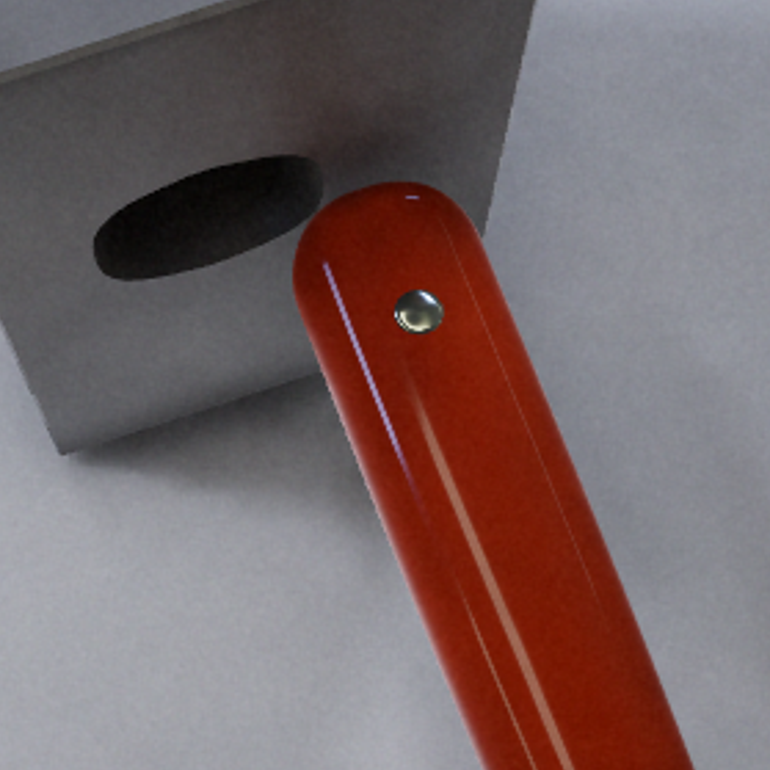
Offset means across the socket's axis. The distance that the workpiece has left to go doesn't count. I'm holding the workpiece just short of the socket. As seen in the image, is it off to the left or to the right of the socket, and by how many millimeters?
To the right, 14.8 mm
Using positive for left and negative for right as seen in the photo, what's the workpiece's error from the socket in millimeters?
-14.8 mm
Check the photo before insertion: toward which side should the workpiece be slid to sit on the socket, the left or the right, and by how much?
The left, 14.8 mm
